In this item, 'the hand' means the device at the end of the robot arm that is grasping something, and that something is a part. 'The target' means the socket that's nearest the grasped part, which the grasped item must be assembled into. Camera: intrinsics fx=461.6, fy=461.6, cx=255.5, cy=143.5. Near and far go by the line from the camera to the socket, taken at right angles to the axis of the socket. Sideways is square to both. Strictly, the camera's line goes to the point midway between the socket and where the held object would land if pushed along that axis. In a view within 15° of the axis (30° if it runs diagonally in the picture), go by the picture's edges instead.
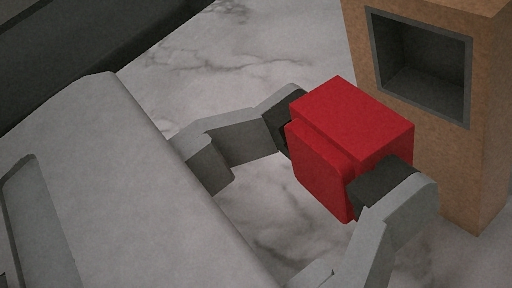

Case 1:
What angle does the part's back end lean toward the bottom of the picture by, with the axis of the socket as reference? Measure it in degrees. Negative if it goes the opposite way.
-9

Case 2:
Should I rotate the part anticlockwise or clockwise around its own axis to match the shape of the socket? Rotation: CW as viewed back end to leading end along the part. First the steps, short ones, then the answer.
Across its leading end, its midline runs from [341, 111] to [413, 163]
Matched to the socket, that would run from [341, 112] to [413, 162]
So it's rolled about 2° clockwise
So: anticlockwise

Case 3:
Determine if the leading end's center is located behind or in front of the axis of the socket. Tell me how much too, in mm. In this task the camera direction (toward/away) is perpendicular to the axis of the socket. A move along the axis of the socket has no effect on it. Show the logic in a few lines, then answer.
Leading end at [374, 135], socket at [417, 68]
Gap along the axis ≈ 29.3 mm
Pushed straight in, it lands at [432, 79]
Its miss has a component of 2.6 px toward the viewer
Scale that way ≈ 1.89 px/mm
Offset = 2.6 / 1.89 = 1.4 mm
So: in front, 1.4 mm

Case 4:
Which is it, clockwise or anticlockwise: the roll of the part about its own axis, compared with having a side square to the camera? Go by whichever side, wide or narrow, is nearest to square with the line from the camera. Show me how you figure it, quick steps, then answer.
Across its leading end, its midline runs from [341, 111] to [413, 163]
Square to the camera, that would run from [345, 94] to [404, 177]
So it's rolled about 36° anticlockwise
So: anticlockwise

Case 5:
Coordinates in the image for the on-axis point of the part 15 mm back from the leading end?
[337, 160]

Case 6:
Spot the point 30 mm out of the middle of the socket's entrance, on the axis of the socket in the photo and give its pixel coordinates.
[357, 124]

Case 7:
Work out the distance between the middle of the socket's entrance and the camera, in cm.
16.5 cm
